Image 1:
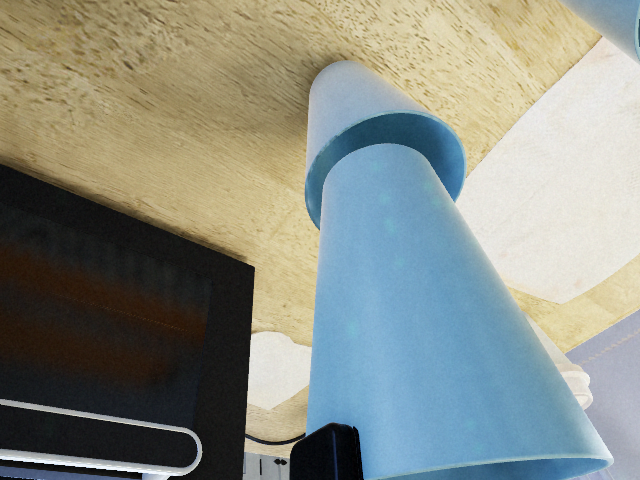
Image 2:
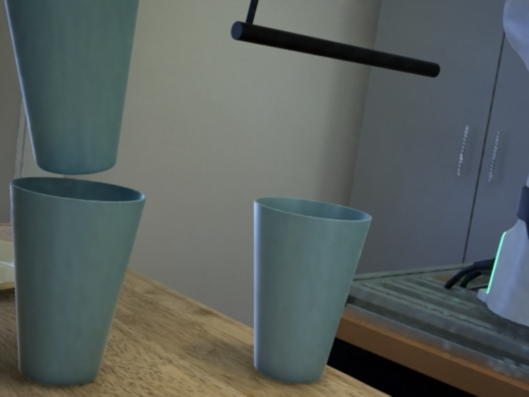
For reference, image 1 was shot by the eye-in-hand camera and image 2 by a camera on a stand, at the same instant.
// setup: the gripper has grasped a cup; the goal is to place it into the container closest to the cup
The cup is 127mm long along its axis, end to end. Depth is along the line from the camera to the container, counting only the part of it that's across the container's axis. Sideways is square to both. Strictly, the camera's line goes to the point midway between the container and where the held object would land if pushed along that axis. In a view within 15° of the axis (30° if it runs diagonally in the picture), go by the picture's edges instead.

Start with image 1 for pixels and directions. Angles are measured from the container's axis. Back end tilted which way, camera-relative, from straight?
Away from the camera.
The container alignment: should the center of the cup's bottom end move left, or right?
Right
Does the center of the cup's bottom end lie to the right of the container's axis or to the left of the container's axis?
Left
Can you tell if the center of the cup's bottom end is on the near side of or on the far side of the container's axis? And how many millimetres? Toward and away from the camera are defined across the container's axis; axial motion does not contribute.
15.7 mm to the near side
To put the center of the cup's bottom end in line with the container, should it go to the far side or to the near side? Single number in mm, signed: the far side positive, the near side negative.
15.7
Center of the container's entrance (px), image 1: (386, 189)
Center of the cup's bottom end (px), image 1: (376, 184)
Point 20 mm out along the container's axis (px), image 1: (396, 211)
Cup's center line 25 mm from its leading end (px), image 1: (386, 224)
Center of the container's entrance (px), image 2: (79, 188)
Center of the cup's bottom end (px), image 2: (76, 164)
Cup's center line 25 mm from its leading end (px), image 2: (75, 128)
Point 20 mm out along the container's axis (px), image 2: (83, 158)
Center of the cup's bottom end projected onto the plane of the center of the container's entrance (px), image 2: (74, 184)
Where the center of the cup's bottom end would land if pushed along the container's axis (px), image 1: (370, 169)
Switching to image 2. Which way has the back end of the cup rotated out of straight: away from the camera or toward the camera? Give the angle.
Toward the camera, 8.8°
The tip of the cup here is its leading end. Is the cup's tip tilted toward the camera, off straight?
No.
